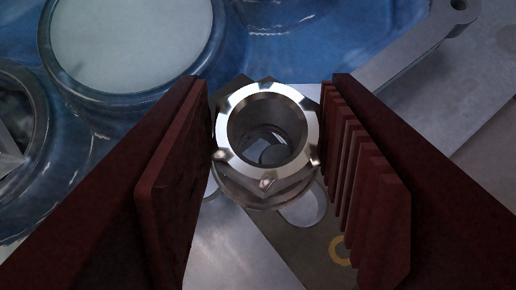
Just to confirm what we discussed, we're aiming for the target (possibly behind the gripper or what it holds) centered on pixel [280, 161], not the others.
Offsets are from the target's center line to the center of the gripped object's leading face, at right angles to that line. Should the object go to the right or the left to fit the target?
It should go to the right.
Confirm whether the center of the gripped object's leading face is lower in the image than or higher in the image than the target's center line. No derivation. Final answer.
lower
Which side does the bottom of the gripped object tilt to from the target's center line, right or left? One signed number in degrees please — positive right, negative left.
-0.7
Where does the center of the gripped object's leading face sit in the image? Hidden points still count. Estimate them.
(264, 155)
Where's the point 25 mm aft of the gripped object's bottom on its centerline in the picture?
(267, 128)
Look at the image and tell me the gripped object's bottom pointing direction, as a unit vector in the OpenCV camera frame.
[0.00, 0.27, 0.96]
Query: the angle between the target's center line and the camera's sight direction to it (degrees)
13.5°
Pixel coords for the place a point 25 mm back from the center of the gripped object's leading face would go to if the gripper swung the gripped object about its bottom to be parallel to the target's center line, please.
(265, 127)
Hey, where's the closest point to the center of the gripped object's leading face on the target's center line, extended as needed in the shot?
(282, 152)
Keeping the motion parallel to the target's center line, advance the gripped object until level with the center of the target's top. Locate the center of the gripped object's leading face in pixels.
(264, 164)
